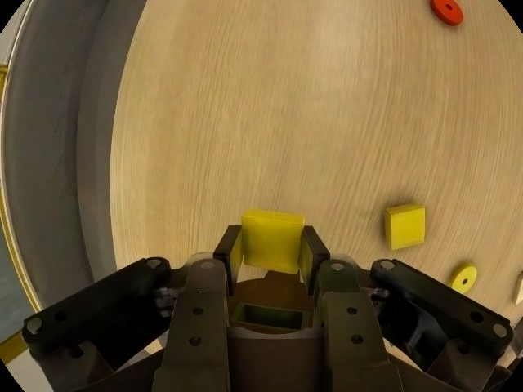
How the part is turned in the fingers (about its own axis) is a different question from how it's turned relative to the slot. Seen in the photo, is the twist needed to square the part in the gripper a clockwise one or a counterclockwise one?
It's a counterclockwise twist.
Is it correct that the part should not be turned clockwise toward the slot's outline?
Yes
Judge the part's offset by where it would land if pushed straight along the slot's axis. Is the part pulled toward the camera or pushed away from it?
pushed
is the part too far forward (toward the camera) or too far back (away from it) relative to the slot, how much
too far back, 19.9 mm
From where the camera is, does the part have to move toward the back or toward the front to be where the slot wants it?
front
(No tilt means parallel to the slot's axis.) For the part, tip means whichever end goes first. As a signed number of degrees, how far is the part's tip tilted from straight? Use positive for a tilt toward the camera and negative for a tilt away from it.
-7.0°
